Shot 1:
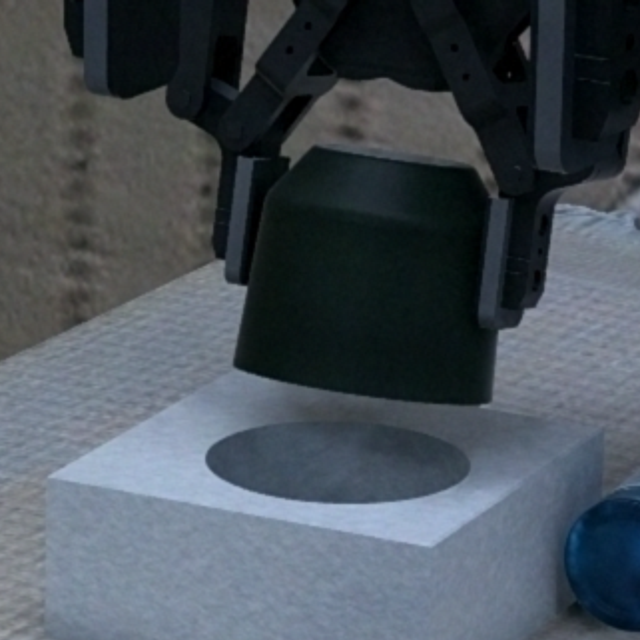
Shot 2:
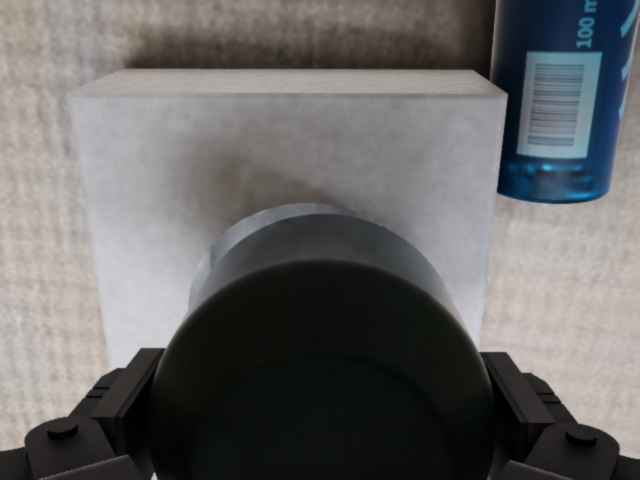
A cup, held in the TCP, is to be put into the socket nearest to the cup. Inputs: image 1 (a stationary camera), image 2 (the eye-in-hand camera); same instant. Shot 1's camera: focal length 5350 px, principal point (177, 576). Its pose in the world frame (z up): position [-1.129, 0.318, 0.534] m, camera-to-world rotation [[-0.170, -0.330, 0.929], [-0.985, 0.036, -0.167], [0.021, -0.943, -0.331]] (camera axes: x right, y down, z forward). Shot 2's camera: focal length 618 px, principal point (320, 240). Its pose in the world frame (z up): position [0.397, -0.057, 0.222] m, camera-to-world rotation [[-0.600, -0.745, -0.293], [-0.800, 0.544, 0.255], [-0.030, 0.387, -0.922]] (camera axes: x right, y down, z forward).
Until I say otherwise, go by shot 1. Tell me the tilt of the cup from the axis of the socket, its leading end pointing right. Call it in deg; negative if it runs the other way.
-6
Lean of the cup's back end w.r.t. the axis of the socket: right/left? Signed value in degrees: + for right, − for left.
+6
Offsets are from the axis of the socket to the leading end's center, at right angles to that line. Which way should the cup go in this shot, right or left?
It should go left.
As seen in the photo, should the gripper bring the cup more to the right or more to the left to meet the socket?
It should bring it more to the left.
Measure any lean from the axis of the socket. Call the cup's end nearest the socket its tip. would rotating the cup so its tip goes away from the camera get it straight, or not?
yes
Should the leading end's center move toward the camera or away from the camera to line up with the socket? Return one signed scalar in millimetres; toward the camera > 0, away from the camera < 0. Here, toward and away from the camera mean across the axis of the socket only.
+1.5
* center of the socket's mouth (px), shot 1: (337, 461)
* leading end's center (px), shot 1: (362, 382)
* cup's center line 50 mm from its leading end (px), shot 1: (386, 211)
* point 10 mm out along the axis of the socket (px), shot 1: (338, 428)
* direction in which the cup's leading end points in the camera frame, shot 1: [-0.14, 0.98, 0.14]
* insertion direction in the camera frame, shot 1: [-0.02, 0.94, 0.33]
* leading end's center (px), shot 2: (323, 348)
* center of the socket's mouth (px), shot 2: (309, 318)
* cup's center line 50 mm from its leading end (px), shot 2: (321, 434)
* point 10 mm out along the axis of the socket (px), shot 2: (307, 334)
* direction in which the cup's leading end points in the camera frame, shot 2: [0.01, -0.17, 0.99]
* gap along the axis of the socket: 23.7 mm
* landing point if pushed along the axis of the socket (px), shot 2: (325, 307)
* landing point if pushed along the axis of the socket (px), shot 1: (359, 460)
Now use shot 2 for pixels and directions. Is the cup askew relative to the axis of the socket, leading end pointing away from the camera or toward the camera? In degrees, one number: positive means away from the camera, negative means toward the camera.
+13
